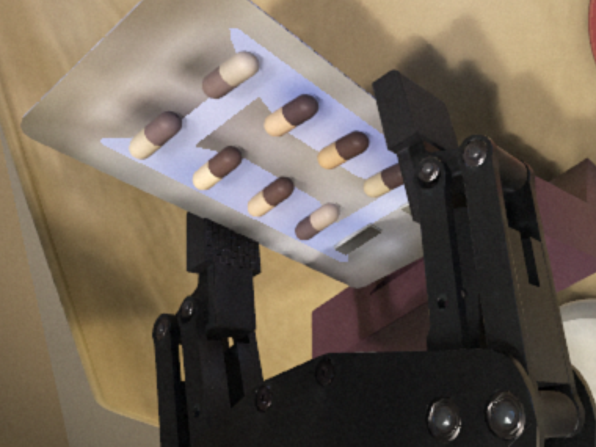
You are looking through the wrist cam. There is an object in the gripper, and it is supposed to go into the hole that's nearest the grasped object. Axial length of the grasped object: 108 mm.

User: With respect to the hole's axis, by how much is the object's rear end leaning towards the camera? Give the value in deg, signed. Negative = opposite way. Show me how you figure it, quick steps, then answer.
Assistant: If it were straight, the object would be seen about 49° from end-on
It's seen about 43° from end-on
Its rear end leans 49 - 43 = 6° towards the camera, so its leading end points away from the camera
=> +6
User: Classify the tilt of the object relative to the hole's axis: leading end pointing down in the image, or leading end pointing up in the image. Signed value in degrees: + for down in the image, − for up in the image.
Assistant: +7
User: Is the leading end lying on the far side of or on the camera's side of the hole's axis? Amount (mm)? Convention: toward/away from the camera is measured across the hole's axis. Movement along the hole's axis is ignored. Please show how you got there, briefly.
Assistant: Leading end at (433, 251), hole at (427, 253)
Gap along the axis ≈ 8.1 mm
Pushed straight in, it lands at (451, 258)
Its miss has a component of 24.3 px towards the camera
Scale that way ≈ 2.14 px/mm
Offset = 24.3 / 2.14 = 11.4 mm
=> Camera's side, 11.4 mm
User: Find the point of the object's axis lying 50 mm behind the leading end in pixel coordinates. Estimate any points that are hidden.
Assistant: (313, 181)
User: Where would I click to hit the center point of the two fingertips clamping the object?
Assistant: (308, 168)
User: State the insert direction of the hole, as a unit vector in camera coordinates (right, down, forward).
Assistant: [0.75, 0.38, 0.54]
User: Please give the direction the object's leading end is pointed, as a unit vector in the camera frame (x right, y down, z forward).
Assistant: [0.63, 0.49, 0.60]
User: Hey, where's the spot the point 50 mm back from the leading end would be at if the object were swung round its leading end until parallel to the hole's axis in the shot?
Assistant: (291, 200)
